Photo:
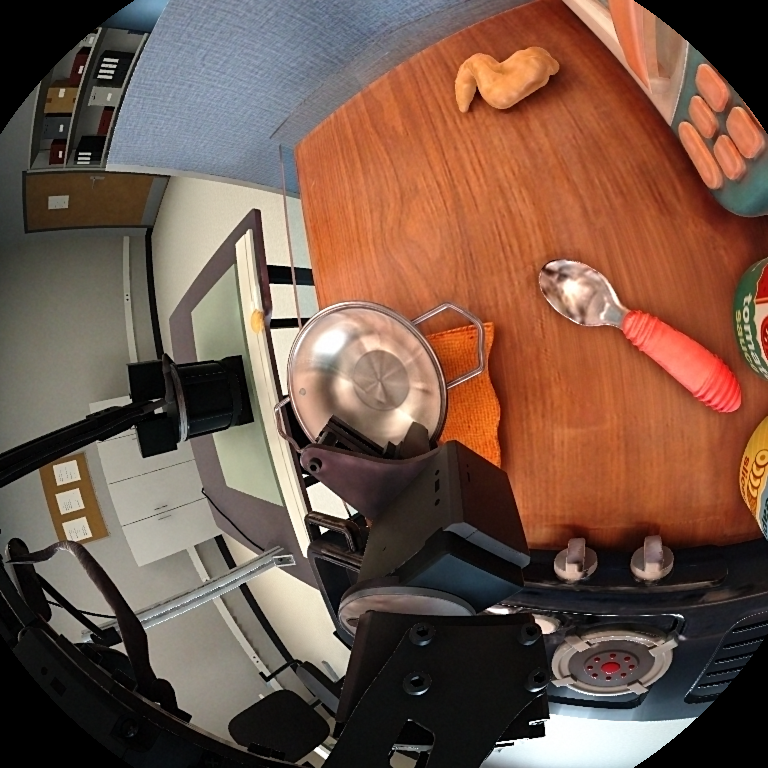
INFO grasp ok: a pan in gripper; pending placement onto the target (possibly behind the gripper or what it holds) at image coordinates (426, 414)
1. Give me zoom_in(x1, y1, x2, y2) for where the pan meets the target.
zoom_in(130, 160, 590, 620)
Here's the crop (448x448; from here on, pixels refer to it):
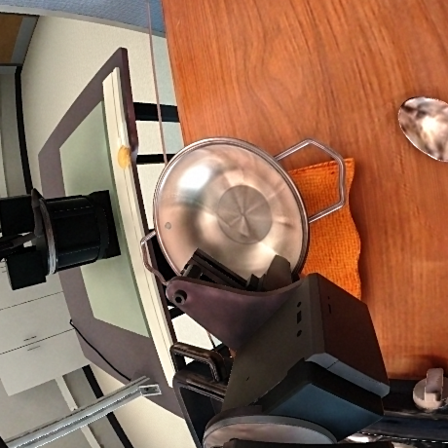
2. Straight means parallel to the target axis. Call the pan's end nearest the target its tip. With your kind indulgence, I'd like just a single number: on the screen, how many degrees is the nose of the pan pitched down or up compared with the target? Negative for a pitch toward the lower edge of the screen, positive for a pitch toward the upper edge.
+9.0°
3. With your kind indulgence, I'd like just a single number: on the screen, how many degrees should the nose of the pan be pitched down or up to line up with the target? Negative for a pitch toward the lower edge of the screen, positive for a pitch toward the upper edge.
-9.0°
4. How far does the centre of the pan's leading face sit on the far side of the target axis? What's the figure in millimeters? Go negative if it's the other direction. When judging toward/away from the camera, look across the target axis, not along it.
6.5
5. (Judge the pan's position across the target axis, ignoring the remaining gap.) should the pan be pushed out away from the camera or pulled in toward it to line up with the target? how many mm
pulled in toward the camera, 6.5 mm
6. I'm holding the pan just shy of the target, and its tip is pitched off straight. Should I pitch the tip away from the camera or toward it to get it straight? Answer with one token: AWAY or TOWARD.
TOWARD
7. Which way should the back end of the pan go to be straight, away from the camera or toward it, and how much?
Away from the camera, 10.5 degrees.
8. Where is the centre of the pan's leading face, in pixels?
(244, 215)
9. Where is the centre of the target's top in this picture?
(288, 247)
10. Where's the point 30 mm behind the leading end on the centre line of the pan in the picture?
(220, 228)
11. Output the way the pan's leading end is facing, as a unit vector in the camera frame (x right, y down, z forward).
[0.42, -0.25, 0.87]
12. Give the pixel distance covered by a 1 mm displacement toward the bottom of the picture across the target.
1.5
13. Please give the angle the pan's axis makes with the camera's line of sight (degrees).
29.7°
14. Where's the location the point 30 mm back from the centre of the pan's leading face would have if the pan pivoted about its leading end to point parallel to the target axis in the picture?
(210, 223)
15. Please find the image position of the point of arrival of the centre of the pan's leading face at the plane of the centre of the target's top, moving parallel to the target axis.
(267, 209)
